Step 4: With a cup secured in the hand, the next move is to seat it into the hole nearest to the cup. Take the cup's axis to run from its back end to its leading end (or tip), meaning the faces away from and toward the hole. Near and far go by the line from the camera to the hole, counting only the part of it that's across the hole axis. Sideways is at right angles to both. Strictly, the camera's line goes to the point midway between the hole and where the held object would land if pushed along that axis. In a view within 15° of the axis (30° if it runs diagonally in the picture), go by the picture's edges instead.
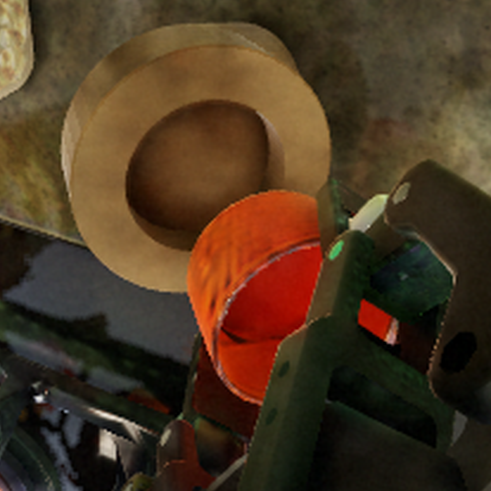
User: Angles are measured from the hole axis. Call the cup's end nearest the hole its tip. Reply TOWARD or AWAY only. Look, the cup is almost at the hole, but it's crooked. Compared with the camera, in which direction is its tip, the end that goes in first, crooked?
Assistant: AWAY
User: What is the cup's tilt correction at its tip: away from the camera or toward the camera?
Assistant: The tip needs 4° toward the camera.
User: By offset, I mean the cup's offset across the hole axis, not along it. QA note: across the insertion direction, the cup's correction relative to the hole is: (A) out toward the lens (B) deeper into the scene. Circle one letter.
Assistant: A
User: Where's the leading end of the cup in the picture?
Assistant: [266, 265]
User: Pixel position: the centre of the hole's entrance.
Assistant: [208, 179]
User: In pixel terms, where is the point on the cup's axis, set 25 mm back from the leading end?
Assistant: [297, 310]
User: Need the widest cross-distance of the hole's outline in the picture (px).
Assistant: 167 px
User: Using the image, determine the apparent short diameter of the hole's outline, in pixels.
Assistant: 143 px
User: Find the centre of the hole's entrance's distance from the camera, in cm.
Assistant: 19.4 cm
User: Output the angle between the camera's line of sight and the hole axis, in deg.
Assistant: 31°
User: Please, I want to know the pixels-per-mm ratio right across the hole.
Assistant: 3.2
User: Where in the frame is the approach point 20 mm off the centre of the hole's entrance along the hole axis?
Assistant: [228, 209]
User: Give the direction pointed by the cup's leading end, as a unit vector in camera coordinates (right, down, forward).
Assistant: [-0.36, -0.48, 0.80]
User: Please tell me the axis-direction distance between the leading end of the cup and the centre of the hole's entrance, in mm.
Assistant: 24.6 mm
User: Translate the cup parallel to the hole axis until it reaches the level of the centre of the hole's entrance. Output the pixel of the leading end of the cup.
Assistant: [239, 225]
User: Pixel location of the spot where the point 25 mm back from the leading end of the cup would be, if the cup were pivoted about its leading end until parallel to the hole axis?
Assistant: [301, 314]
